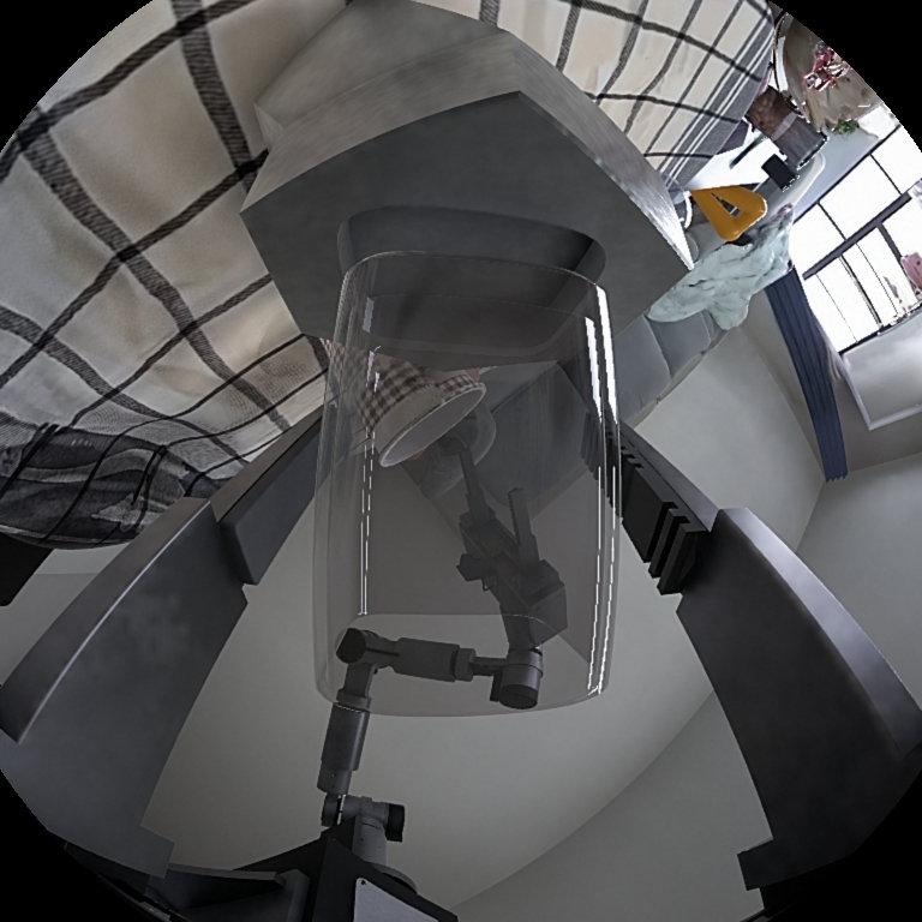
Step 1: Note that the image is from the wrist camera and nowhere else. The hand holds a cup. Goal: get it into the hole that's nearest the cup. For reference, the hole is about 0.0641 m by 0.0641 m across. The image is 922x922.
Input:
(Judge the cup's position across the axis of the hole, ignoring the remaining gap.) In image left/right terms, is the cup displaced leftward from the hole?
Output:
No

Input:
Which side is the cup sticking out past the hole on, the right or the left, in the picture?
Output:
right

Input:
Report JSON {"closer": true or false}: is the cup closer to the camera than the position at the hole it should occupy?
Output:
{"closer": true}

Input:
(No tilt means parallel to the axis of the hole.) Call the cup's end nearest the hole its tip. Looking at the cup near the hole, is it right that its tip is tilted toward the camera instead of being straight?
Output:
Yes

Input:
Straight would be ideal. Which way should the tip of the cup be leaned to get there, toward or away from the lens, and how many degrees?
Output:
Away from the lens, 4°

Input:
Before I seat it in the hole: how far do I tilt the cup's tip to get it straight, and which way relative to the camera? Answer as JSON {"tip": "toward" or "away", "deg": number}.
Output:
{"tip": "away", "deg": 4}
